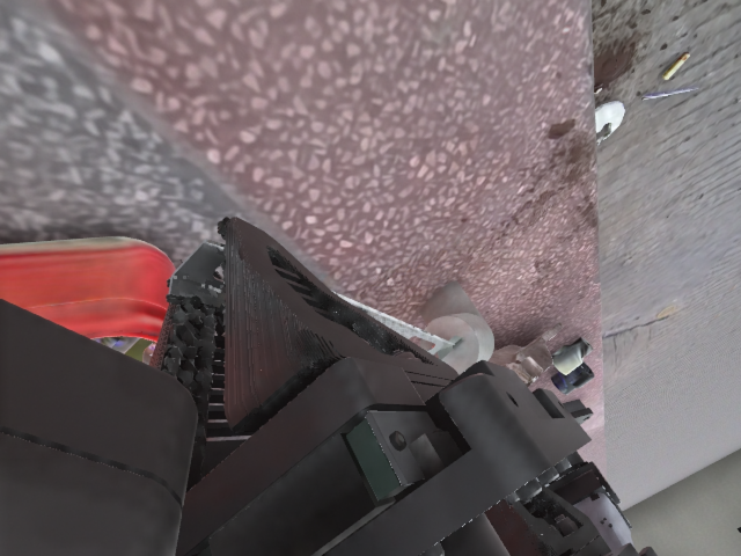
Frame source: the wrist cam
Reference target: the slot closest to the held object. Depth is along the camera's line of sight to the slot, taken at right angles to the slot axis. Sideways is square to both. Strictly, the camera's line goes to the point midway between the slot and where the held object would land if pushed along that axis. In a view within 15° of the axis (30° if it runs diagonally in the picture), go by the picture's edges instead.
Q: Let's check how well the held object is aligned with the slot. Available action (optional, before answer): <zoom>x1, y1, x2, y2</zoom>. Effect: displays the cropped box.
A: <zoom>380, 290, 500, 410</zoom>
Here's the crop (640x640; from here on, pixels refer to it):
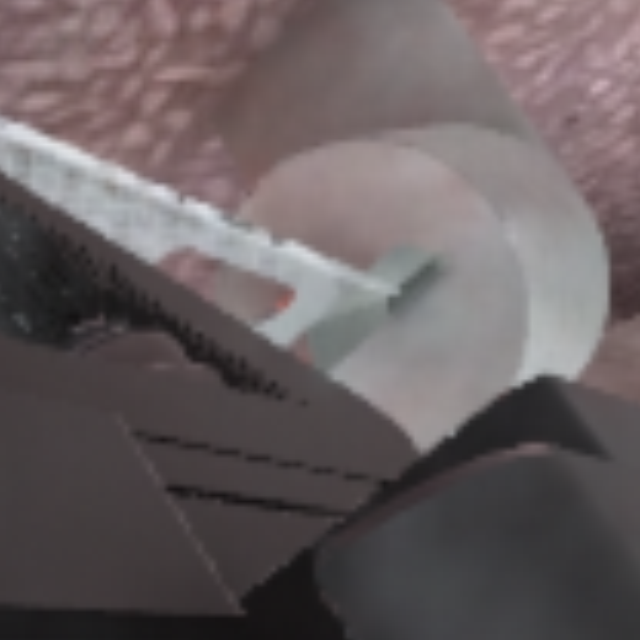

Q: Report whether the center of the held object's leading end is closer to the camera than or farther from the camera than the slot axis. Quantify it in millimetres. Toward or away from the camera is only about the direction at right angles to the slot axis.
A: farther, 4 mm

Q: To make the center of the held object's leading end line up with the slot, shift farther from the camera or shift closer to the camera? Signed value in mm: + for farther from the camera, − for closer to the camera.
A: -4

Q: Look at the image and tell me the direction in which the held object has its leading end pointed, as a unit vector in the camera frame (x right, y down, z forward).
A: [0.52, 0.28, 0.81]

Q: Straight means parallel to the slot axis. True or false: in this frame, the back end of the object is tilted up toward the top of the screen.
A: True

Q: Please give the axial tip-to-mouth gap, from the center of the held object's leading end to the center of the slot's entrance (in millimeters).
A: 7 mm

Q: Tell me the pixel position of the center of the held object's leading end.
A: (319, 334)

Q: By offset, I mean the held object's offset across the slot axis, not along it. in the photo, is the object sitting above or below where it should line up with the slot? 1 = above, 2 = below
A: 2

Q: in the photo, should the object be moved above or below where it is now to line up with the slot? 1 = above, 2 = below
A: 1

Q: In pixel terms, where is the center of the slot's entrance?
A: (366, 303)

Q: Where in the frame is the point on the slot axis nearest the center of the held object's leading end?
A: (346, 309)

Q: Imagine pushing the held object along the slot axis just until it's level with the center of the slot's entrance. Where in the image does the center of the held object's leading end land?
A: (340, 327)
